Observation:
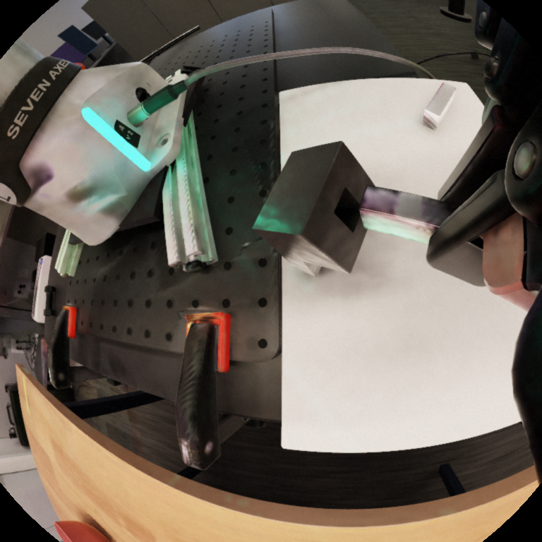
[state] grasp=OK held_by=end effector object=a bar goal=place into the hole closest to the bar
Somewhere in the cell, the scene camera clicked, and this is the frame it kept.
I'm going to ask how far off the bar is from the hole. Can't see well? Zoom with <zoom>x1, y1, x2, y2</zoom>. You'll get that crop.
<zoom>280, 110, 500, 330</zoom>
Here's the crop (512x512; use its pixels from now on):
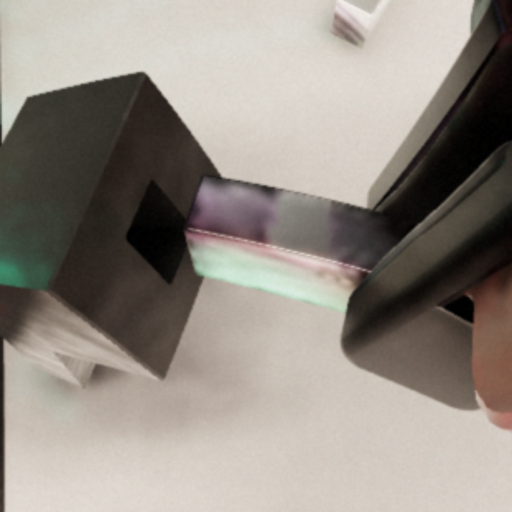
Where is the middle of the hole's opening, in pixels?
(161, 233)
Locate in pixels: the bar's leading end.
(198, 225)
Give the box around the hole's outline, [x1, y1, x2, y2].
[124, 176, 193, 287]
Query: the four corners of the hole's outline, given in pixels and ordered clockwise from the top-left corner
(150, 176), (193, 228), (171, 287), (124, 238)
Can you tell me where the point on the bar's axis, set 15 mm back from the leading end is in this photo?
(308, 250)
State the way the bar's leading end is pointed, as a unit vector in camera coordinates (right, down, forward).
[-0.79, -0.28, 0.54]
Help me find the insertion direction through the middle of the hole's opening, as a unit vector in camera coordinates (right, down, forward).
[-0.58, -0.21, 0.79]
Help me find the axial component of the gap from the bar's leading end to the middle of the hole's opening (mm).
8.6
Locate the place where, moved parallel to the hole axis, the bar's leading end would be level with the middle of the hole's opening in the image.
(146, 223)
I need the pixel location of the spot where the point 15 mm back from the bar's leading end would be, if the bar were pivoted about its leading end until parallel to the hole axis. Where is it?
(303, 233)
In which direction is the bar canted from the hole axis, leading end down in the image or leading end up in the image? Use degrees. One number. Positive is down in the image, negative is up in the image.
-8
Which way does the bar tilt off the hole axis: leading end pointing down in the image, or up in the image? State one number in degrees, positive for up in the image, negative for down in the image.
8
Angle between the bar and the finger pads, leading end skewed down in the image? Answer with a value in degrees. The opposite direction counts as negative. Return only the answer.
0
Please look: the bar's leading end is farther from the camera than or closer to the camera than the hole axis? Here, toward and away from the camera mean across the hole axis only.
closer
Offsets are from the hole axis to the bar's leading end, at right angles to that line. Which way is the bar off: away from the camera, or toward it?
toward
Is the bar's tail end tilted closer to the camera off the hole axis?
no
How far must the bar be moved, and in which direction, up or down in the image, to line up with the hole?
1.4 mm down
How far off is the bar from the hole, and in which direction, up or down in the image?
1.4 mm up
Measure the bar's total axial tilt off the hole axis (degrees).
19
